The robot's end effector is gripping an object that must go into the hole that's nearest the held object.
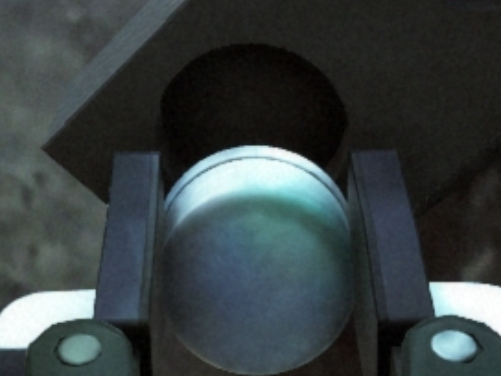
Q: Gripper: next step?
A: Tilt the object's back end 4 degrees left and 7 degrees to the far side, pivoting on its leading end. Move the object 1.9 mm left and 10.4 mm to the near side. Then guide it straight in.
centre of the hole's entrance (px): (251, 134)
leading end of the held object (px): (255, 240)
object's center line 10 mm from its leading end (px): (258, 267)
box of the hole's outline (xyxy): [155, 43, 348, 221]
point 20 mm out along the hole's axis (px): (245, 193)
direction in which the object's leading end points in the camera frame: [0.00, -0.21, 0.98]
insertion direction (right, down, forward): [0.07, -0.33, 0.94]
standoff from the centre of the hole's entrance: 14.1 mm
